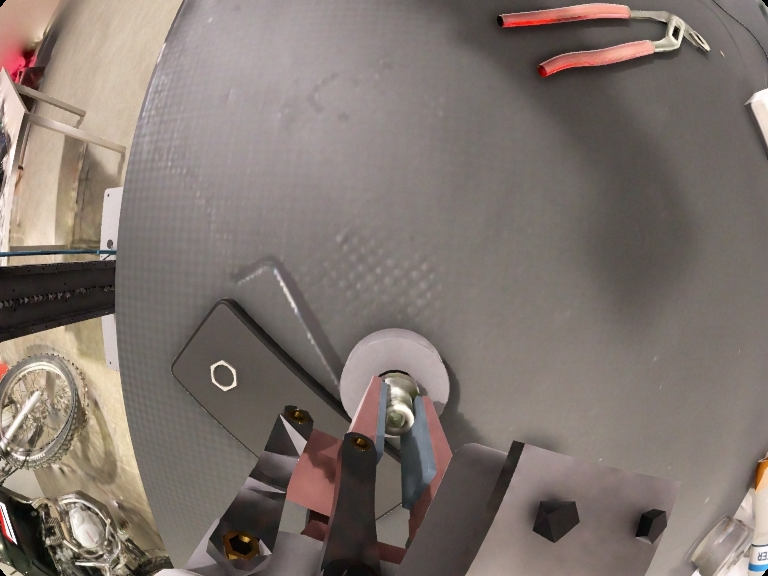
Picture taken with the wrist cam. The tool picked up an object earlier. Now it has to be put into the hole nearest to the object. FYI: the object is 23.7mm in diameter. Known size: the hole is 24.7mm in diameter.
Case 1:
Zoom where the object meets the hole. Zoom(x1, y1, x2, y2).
zoom(360, 330, 460, 430)
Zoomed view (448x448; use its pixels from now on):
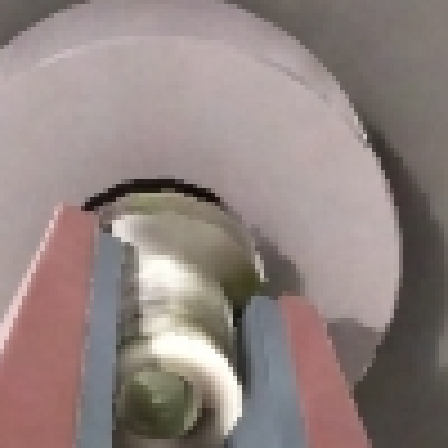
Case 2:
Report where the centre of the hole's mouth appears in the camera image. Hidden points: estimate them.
(155, 274)
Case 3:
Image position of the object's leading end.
(158, 288)
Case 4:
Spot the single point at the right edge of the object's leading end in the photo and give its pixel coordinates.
(265, 284)
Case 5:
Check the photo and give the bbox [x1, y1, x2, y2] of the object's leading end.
[51, 191, 263, 380]
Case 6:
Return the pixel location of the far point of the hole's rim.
(158, 367)
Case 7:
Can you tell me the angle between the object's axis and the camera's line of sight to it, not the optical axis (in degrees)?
25 deg
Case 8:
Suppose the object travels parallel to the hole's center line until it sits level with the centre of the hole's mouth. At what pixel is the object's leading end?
(157, 258)
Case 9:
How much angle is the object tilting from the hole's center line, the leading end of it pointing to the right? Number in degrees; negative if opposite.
0
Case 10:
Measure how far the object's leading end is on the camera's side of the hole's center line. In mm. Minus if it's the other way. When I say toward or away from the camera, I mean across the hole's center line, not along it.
2.1
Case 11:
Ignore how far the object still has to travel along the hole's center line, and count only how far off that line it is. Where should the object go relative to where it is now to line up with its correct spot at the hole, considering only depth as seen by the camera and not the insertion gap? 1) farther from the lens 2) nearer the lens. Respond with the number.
1
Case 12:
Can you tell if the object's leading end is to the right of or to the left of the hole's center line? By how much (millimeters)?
right, 0.3 mm
